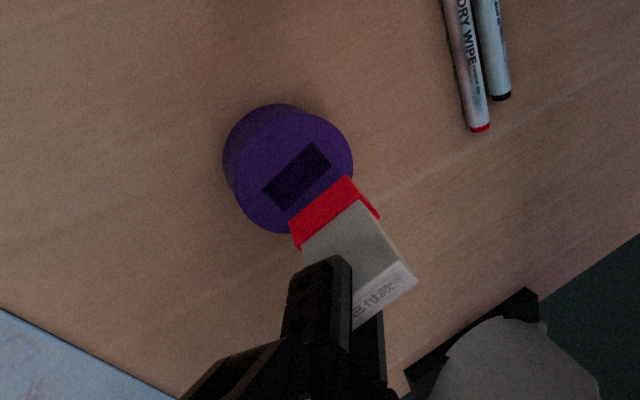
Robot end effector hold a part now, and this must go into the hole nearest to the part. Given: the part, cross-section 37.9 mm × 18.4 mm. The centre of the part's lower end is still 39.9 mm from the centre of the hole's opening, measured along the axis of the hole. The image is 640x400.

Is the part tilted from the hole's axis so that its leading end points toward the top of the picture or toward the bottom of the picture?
up

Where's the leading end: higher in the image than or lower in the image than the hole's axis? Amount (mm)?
3 mm lower

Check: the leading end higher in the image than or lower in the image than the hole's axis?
lower

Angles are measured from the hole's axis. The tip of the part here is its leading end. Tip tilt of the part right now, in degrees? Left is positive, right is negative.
-10°

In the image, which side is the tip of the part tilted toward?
Right

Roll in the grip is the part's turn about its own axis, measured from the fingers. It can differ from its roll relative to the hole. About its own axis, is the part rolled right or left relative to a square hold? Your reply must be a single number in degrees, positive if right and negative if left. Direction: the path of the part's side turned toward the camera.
-1

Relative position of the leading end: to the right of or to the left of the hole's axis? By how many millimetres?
1 mm right

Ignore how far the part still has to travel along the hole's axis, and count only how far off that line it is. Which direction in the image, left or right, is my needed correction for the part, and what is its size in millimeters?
Left, 1 mm

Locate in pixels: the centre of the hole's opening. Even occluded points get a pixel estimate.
(297, 177)

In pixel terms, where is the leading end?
(327, 209)

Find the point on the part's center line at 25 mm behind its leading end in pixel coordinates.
(340, 236)

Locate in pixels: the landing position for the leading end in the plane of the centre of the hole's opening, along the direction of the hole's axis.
(299, 182)
